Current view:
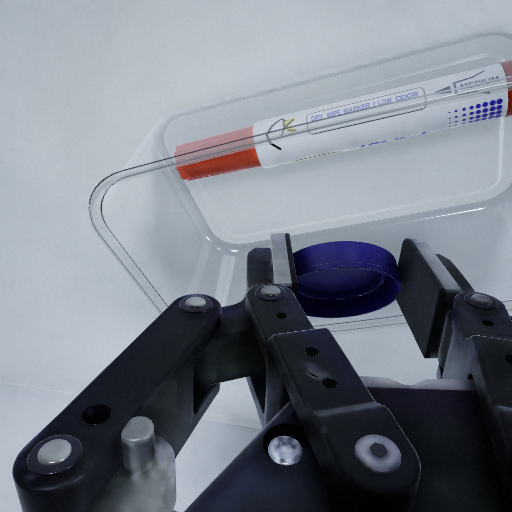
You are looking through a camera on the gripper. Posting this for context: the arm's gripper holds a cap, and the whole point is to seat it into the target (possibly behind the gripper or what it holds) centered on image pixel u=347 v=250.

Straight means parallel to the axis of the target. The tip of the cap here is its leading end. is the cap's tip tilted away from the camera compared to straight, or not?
no

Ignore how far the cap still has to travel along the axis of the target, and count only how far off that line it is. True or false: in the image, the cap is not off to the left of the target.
False

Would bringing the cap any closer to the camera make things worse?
Yes

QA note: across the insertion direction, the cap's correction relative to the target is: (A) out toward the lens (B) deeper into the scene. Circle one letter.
B
